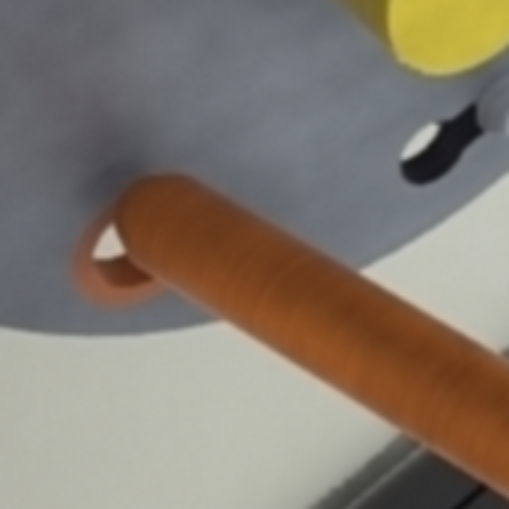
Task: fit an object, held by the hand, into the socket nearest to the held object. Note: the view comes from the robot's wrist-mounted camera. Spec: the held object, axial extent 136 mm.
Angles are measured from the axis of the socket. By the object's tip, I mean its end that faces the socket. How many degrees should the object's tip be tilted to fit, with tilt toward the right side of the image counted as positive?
12.7°
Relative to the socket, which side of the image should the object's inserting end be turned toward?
Right
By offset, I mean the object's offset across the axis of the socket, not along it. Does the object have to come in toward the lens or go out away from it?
out
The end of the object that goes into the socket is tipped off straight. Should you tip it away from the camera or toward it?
toward
